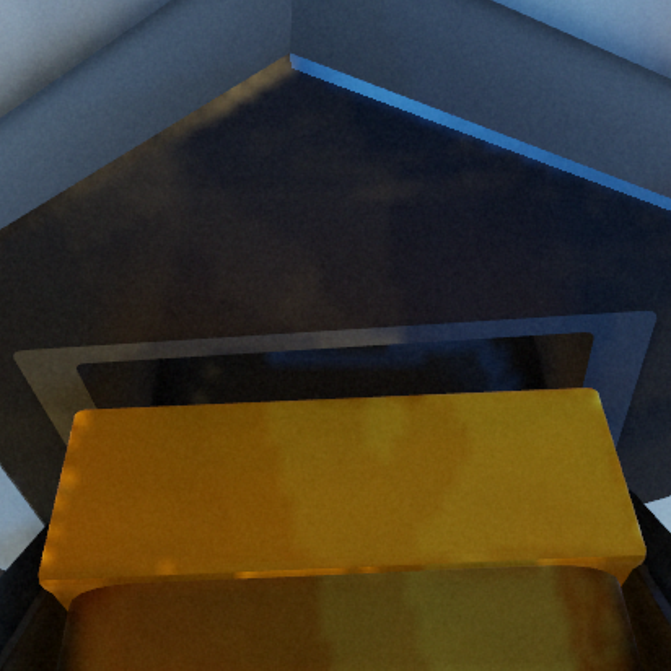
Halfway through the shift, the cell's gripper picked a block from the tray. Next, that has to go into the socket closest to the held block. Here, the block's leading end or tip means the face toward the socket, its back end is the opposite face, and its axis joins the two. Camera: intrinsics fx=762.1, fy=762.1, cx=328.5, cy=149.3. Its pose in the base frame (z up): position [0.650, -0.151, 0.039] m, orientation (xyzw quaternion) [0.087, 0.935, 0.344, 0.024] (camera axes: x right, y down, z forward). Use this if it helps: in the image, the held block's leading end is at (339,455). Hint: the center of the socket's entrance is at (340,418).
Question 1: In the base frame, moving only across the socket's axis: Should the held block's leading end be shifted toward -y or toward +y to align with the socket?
-y
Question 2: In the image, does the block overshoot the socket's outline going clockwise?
Yes.
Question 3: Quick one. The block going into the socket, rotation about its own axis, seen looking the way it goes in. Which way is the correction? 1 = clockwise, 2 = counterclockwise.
2
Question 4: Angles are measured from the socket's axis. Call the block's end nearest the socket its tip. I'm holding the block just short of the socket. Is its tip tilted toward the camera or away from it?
Toward the camera.
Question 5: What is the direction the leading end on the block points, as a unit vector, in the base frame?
[0.00, -0.06, -1.00]
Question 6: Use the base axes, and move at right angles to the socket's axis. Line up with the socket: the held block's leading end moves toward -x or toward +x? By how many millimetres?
-x, 0.7 mm
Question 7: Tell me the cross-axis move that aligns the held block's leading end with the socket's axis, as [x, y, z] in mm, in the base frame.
[-0.7, -2.2, 0.0]
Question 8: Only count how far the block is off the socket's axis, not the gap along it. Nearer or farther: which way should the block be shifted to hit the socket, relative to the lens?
Nearer
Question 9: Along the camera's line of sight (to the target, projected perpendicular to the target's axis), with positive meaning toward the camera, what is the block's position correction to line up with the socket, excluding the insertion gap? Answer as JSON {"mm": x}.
{"mm": 2.3}
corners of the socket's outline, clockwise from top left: (73,364), (595,331), (564,463), (137,487)
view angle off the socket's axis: 60°
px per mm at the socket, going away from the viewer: 4.0
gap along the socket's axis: 4.1 mm
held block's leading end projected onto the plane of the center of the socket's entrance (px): (338,427)
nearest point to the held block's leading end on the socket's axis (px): (341,447)
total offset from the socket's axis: 2.3 mm
